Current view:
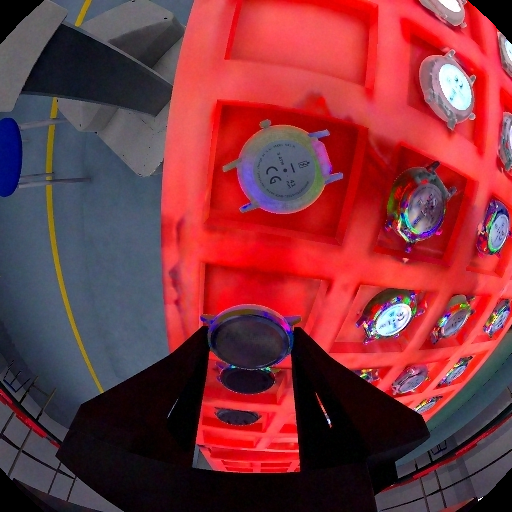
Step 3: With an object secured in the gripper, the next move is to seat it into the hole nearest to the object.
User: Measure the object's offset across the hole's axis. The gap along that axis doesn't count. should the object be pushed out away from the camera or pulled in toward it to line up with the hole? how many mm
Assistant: pulled in toward the camera, 1.1 mm
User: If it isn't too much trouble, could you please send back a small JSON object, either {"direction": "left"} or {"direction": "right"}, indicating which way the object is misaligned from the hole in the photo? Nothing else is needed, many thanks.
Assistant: {"direction": "left"}
